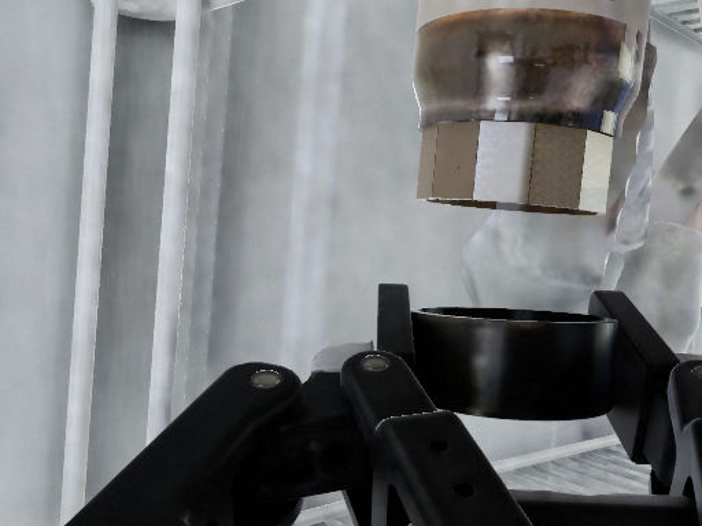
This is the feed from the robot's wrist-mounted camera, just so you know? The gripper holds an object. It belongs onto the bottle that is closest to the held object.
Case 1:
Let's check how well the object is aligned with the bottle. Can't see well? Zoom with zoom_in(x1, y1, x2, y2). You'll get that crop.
zoom_in(312, 90, 702, 480)
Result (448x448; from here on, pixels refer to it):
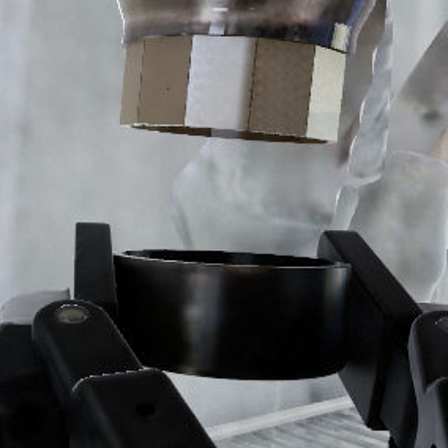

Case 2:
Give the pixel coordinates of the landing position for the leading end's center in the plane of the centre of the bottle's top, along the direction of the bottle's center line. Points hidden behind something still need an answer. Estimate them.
x=239, y=138

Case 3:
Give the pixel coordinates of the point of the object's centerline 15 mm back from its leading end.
x=224, y=336

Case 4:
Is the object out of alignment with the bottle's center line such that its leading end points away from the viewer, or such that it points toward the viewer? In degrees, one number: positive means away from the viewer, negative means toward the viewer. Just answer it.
2

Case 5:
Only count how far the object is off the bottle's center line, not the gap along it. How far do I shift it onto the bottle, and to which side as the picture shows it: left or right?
2.3 mm to the left

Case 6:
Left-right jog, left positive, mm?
2.3 mm

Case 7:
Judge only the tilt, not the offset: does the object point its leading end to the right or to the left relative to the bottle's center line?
Left

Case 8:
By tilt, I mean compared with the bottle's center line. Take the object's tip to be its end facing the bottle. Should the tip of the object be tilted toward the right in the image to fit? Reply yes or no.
yes

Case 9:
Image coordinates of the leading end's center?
x=227, y=257

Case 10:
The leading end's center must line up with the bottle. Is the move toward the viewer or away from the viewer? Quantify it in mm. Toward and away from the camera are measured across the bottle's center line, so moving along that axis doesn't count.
Can't tell exactly from this view: somewhere between 16.0 mm toward and 5.0 mm away. A closer look or another angle would help.

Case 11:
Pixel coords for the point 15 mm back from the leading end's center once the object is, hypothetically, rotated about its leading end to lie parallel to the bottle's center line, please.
x=219, y=335

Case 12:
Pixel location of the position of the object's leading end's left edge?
x=110, y=251

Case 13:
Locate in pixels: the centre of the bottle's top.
x=226, y=135
